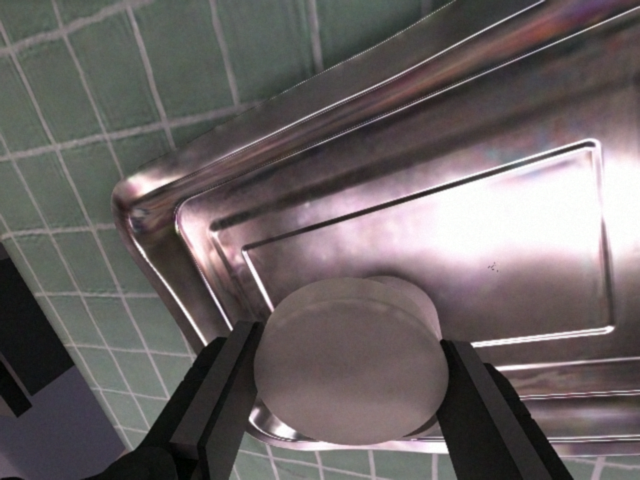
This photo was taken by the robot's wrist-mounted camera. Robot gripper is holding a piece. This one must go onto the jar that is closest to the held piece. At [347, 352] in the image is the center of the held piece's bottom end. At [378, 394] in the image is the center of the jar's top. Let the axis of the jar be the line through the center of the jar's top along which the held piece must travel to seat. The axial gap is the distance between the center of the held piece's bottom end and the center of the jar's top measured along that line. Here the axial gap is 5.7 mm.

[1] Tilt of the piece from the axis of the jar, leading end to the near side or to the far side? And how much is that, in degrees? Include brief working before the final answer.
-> Leading end at [347, 352]
10 mm back along its center line: [348, 378]
If it were straight, that would be at [341, 378]
The difference has a component of 0.4 px to the near side
At about 2.62 px/mm, that's 0.4 / 2.62 = 0.2 mm
Its rear end leans asin(0.2 / 10) = 1° that way, so its leading end points to the far side
Answer: 1° to the far side

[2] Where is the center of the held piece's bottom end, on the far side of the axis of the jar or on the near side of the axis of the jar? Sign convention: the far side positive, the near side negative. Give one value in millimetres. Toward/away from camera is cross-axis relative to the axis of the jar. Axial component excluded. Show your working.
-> Leading end at [347, 352], jar at [378, 394]
Gap along the axis ≈ 5.7 mm
Pushed straight on, it lands at [350, 339]
Its miss has a component of 47.4 px to the near side
Scale that way ≈ 2.2 px/mm
Offset = 47.4 / 2.2 = 21.5 mm
Answer: -21.5

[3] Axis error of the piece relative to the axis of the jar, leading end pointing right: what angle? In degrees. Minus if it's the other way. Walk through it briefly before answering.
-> Leading end at [347, 352]
10 mm back along its center line: [348, 378]
If it were straight, that would be at [341, 378]
The difference has a component of 6.6 px right
At about 3.65 px/mm, that's 6.6 / 3.65 = 1.8 mm
Its rear end leans asin(1.8 / 10) = 10° that way, so its leading end points left
Answer: -10
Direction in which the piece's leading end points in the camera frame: [0.08, -0.37, 0.92]
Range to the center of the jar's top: 11.4 cm
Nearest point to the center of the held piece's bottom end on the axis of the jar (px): [377, 409]
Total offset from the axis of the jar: 24.5 mm
